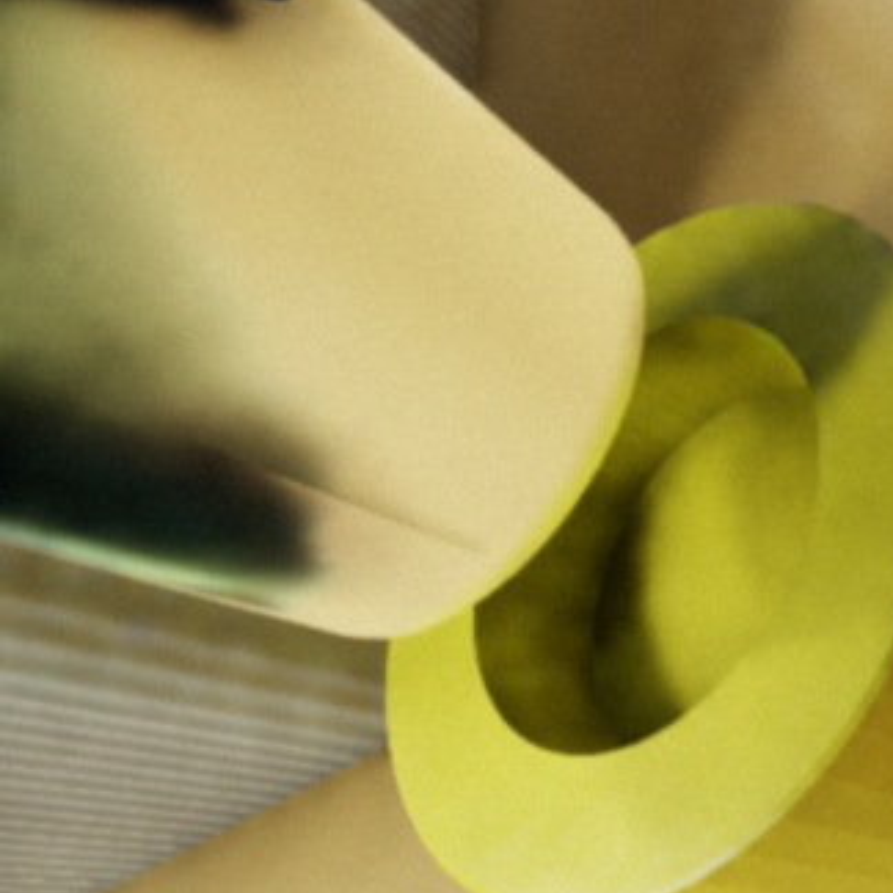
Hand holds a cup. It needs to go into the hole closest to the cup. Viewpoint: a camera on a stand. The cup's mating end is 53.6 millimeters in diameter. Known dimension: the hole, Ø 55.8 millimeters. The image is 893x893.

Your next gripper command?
Swing the cup's tail end 2.1 degrees toward the bottom of the picture and 3.5 degrees nearer to the camera, pivoting on its leading end. Shift the cup 3.0 mm toward the bottom of the picture and 4.0 mm nearer to the camera. Then guide it straight in.
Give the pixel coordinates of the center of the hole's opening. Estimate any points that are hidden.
(634, 523)
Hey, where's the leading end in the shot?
(494, 427)
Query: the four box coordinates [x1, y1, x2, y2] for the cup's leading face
[350, 240, 655, 637]
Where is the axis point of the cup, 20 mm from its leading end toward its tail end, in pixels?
(310, 328)
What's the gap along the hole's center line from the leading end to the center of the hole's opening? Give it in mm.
18.8 mm
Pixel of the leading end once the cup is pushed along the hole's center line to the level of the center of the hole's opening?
(627, 492)
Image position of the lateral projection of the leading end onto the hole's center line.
(499, 460)
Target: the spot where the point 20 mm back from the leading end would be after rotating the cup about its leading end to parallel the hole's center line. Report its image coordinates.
(311, 337)
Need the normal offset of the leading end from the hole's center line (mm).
5.0
